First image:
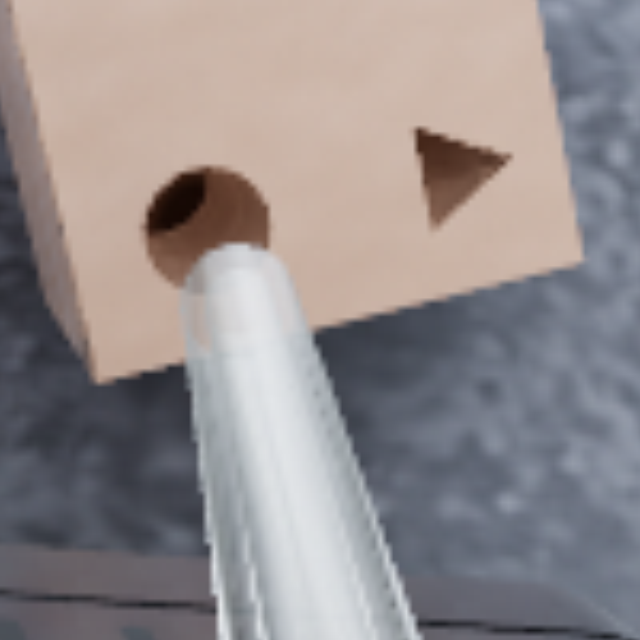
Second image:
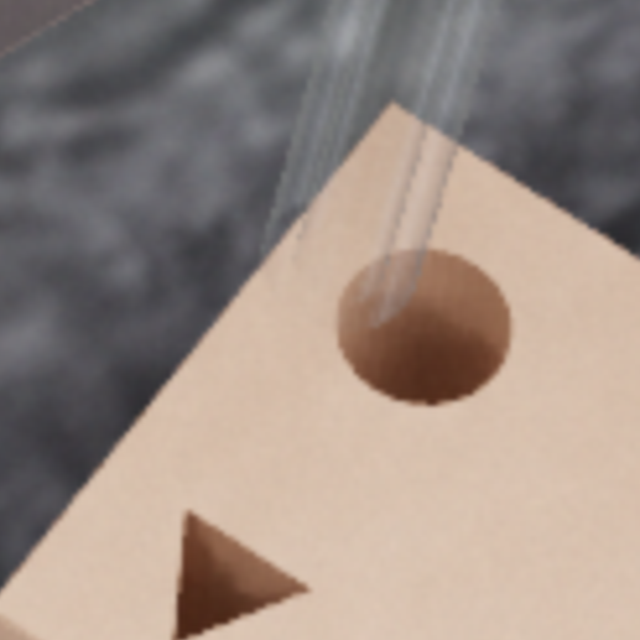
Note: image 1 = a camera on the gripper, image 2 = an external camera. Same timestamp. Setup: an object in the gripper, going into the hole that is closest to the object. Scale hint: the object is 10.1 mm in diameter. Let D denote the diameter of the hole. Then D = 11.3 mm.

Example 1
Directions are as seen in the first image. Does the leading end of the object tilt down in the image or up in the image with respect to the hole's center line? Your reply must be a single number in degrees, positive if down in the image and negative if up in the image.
0
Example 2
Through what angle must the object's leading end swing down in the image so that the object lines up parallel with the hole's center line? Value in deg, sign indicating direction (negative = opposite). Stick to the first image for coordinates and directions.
0
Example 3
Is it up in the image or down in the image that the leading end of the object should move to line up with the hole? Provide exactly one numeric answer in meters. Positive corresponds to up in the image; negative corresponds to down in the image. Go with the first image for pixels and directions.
0.0059
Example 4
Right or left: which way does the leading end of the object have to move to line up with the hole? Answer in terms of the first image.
Left
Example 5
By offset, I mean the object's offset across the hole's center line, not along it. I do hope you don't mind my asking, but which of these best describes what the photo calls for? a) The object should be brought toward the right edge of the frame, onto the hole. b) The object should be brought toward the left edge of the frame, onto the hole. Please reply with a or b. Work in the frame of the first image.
b
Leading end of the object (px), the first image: (238, 302)
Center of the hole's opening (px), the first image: (207, 231)
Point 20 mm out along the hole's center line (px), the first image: (249, 269)
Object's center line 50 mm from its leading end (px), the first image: (270, 438)
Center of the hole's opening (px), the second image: (424, 326)
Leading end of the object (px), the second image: (339, 264)
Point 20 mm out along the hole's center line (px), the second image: (447, 178)
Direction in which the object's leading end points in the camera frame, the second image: [-0.15, 0.54, 0.83]
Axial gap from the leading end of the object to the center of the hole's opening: 0.0029 m
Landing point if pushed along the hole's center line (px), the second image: (335, 285)
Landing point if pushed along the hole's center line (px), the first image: (232, 296)
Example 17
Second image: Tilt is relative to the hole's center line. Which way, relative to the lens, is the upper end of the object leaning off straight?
Away from the lens
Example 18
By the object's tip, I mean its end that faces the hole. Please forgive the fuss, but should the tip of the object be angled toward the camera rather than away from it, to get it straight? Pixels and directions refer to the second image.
No
